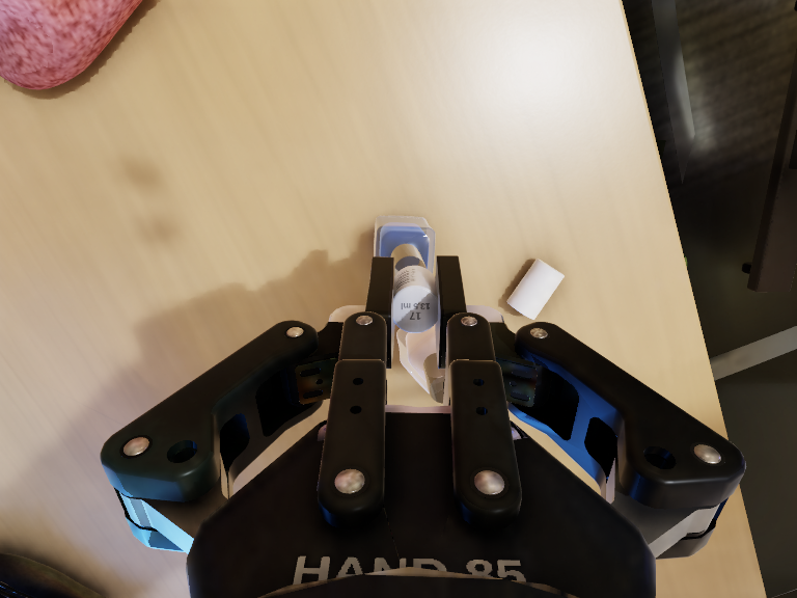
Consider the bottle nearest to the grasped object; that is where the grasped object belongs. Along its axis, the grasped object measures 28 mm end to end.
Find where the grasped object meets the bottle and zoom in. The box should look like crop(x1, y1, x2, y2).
crop(360, 230, 470, 340)
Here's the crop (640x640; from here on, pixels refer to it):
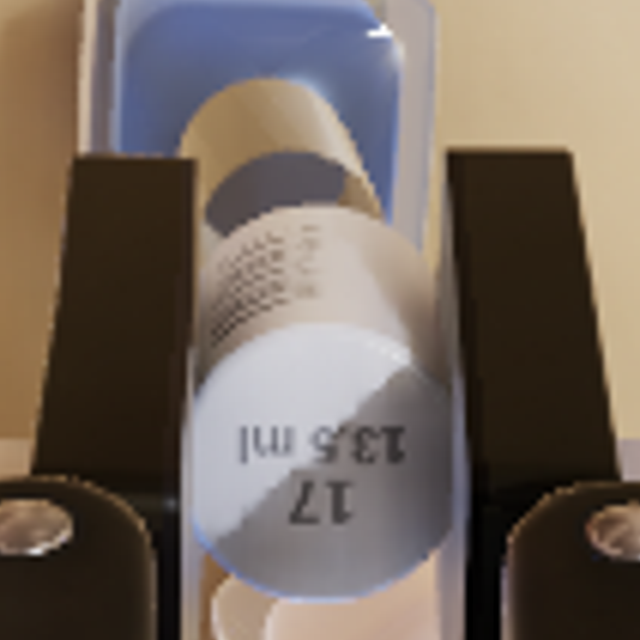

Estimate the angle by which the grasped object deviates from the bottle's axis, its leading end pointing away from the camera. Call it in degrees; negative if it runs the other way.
1

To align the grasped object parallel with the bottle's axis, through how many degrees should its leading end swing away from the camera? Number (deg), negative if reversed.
-1

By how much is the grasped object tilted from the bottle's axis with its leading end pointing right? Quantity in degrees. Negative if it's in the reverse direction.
4

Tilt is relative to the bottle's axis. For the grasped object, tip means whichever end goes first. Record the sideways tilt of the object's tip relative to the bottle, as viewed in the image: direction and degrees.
Right, 4°

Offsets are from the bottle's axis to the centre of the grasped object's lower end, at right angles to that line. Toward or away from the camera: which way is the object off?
Away from the camera
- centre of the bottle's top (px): [290, 244]

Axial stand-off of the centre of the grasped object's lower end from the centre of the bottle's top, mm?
Can't tell exactly when looking along the axis: probably 5 to 27 mm. A look from the side would help.
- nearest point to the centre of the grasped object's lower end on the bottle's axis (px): [304, 287]
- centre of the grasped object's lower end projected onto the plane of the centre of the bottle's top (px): [301, 288]
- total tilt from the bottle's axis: 4°
